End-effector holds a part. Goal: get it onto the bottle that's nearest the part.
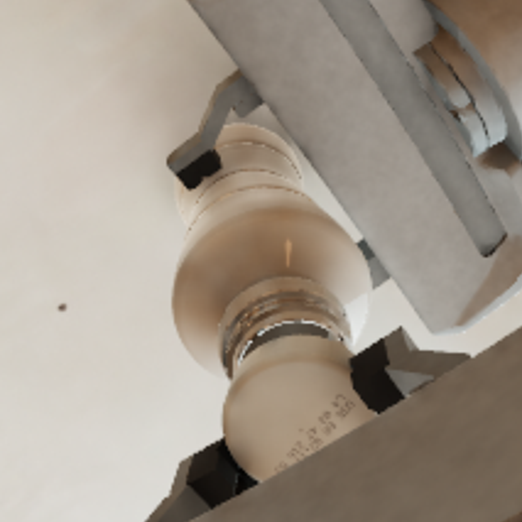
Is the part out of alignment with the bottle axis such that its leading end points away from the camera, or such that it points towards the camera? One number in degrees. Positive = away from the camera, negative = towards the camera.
14.1

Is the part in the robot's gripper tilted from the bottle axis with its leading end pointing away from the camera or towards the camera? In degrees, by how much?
14.1 deg away

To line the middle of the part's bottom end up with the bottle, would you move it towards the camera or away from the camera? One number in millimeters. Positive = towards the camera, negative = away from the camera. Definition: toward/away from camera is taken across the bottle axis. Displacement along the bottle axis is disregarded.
-0.5

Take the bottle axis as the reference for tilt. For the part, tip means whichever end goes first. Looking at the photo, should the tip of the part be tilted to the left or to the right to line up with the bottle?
To the left.
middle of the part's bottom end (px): (303, 405)
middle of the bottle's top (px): (293, 370)
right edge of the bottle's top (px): (351, 352)
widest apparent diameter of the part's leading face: 151 px
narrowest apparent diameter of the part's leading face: 135 px
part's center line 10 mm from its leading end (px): (300, 423)
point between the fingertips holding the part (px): (304, 415)
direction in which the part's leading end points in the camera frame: [0.07, -0.29, 0.95]
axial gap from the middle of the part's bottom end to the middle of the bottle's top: 17.2 mm
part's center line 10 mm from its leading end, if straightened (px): (310, 430)
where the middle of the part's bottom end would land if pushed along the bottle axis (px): (292, 369)
